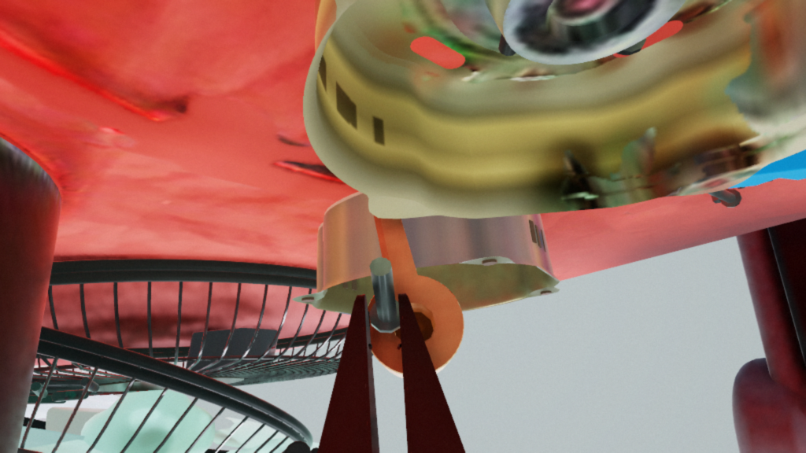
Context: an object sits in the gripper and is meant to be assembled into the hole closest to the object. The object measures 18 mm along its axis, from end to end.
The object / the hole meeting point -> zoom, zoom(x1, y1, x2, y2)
zoom(290, 250, 450, 410)
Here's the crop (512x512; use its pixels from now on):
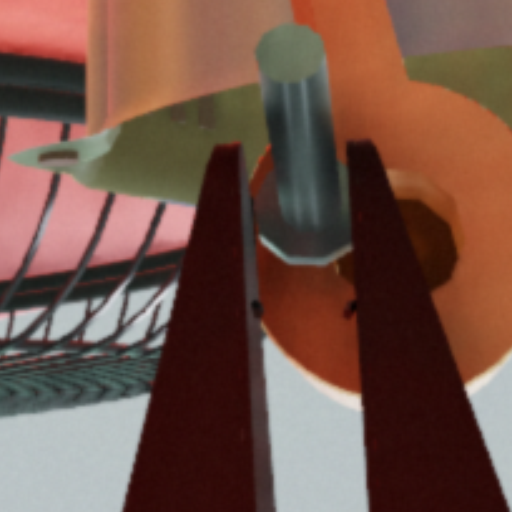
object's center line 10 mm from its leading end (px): (301, 135)
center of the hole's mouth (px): (396, 235)
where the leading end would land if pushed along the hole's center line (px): (321, 248)
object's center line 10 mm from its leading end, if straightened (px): (303, 196)
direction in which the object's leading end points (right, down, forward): [0.04, 0.60, 0.80]
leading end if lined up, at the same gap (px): (395, 211)

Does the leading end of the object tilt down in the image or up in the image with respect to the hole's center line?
down

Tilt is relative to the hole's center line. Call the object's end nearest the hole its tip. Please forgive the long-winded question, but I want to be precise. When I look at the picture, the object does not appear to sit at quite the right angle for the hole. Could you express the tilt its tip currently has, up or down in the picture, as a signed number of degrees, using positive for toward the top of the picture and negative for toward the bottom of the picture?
-18.3°
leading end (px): (313, 225)
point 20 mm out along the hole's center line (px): (394, 177)

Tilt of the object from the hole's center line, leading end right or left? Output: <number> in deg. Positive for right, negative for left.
1.1

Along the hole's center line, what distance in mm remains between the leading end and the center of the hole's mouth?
Can't tell exactly when looking along the axis: roughly 6 to 18 mm. A look from the side would settle it.

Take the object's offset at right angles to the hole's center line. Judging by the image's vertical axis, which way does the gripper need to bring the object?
Up

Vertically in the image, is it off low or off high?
Low
